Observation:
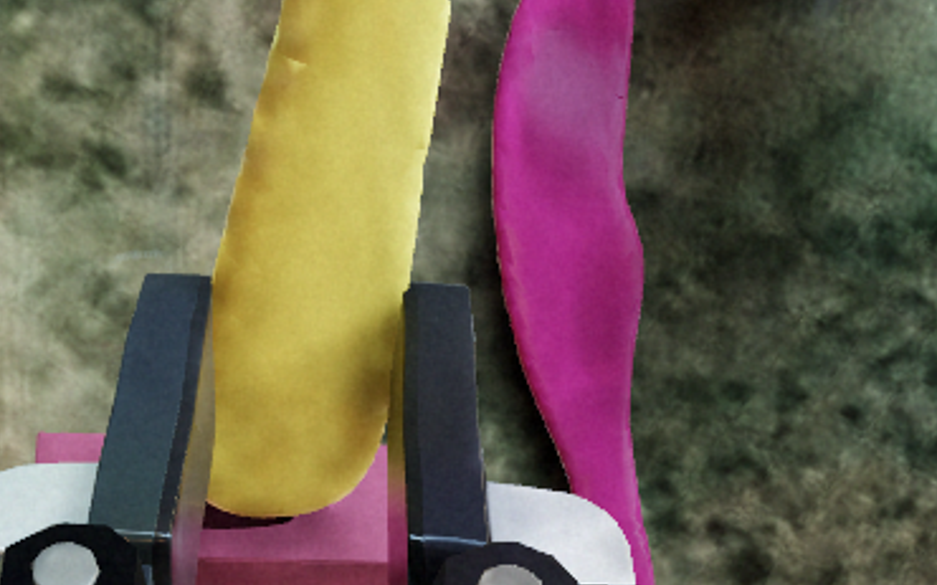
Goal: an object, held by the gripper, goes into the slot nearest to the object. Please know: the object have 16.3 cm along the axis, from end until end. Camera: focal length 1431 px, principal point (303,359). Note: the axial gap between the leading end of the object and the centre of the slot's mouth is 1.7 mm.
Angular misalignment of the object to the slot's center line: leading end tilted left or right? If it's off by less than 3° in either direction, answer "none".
none

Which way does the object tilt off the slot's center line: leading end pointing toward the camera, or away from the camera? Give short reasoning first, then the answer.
If it were straight, the object would be seen about 41° from end-on
It's seen about 33° from end-on
Its rear end leans 41 - 33 = 8° toward the camera, so its leading end points away from the camera
=> Away
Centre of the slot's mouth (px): (195,509)
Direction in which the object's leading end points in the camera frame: [-0.09, 0.63, 0.77]
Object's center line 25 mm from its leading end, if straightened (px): (296,359)
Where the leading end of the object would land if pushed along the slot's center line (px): (267,520)
